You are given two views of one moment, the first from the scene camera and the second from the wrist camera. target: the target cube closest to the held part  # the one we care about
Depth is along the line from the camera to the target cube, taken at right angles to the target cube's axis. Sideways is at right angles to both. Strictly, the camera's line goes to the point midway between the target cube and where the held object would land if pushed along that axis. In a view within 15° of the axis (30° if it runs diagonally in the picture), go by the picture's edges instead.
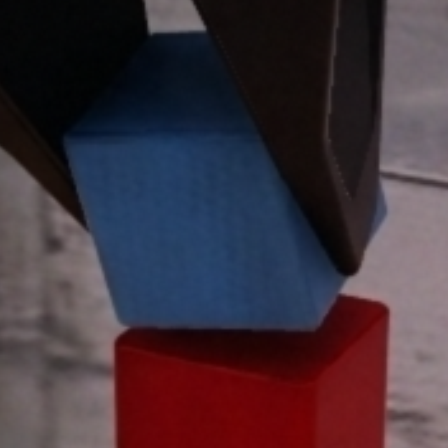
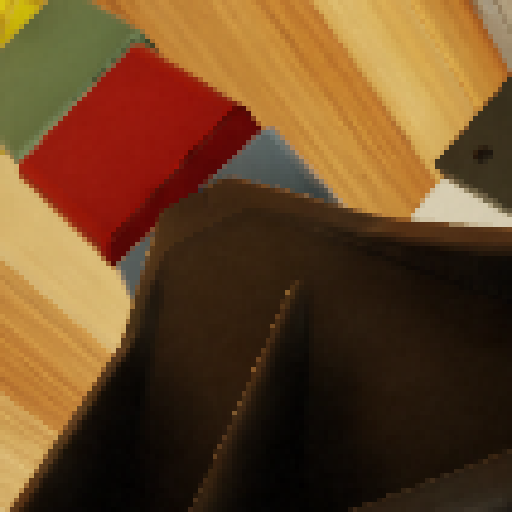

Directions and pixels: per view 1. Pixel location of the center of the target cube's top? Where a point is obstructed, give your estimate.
(254, 321)
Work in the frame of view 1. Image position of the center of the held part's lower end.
(256, 271)
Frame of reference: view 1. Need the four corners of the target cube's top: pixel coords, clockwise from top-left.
(104, 342), (204, 264), (397, 302), (310, 386)
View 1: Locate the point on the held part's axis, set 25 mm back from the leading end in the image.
(213, 106)
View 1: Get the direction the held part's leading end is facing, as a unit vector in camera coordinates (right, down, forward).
[0.19, 0.82, 0.54]
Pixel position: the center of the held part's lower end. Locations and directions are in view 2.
(251, 253)
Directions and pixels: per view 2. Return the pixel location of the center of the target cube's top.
(222, 232)
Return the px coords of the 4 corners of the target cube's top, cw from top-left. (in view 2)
(241, 97), (333, 215), (204, 354), (95, 250)
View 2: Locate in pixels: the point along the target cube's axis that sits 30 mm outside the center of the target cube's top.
(347, 329)
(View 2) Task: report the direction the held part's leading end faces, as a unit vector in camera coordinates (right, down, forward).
[-0.30, -0.41, 0.86]
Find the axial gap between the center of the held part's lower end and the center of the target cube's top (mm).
7 mm
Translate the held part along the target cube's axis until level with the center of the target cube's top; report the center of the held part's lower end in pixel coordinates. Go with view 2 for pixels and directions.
(223, 232)
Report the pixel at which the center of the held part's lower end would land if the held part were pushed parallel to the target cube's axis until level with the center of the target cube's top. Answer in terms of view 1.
(255, 321)
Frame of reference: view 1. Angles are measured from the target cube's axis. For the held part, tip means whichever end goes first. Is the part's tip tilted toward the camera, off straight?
No.
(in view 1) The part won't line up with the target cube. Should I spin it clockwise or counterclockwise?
Spin it 3° clockwise.
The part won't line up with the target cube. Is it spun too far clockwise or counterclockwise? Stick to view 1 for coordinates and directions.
It's spun 3° too far counterclockwise.
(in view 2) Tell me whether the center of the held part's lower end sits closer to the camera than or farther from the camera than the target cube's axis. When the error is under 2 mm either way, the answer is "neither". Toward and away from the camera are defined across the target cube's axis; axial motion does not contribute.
neither
